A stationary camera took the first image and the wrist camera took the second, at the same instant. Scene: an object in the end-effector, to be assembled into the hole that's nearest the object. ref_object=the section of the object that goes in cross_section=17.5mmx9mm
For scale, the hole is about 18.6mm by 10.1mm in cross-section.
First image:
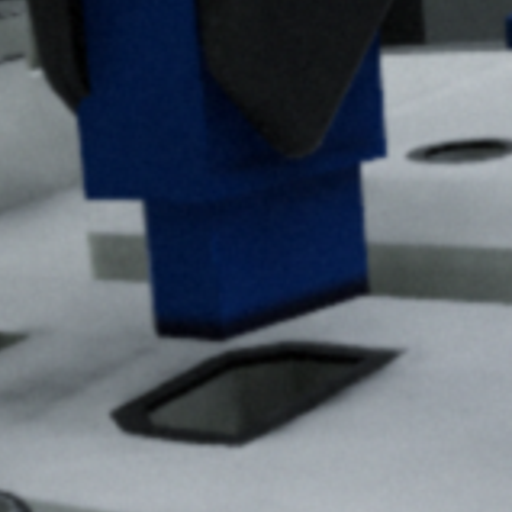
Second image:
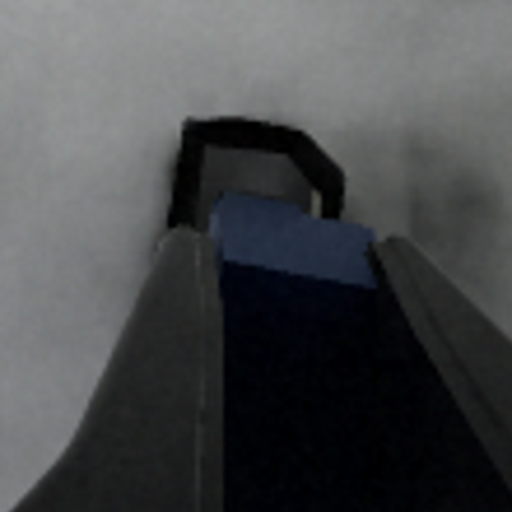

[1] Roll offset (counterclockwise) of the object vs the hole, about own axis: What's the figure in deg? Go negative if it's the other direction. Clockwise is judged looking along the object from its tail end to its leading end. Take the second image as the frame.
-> -5.3

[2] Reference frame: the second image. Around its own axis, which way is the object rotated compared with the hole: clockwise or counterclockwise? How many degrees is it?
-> 5.3 deg clockwise

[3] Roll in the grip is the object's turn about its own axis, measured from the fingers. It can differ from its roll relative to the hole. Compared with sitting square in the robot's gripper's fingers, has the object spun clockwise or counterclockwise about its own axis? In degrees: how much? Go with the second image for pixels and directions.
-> 8.1 deg clockwise

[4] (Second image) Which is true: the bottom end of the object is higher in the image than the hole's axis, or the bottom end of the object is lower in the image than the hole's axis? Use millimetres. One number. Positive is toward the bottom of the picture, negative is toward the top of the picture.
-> +1.9

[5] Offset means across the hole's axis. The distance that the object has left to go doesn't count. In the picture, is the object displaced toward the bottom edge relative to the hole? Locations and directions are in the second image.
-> Yes

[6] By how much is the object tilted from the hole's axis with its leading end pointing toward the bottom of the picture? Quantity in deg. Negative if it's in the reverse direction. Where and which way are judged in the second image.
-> -4.4

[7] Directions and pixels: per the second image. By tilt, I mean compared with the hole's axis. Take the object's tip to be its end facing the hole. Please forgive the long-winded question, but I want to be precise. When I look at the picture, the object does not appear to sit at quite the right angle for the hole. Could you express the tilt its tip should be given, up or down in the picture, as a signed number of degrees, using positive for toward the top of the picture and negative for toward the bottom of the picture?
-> -4.4°
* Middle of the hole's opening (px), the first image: (245, 388)
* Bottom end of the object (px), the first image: (249, 313)
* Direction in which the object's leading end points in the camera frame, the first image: [0.12, 0.98, 0.19]
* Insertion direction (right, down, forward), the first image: [0.15, 0.96, 0.25]
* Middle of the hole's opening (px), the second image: (253, 267)
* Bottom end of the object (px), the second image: (256, 307)
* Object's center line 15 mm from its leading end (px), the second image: (270, 379)
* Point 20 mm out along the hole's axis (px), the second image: (265, 333)
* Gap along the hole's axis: 5.2 mm
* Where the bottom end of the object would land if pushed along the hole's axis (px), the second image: (253, 291)
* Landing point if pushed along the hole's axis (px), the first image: (256, 380)

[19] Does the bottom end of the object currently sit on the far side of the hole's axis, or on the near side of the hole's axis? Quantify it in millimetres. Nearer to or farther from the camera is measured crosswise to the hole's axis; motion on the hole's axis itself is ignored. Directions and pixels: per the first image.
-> 1.7 mm to the far side
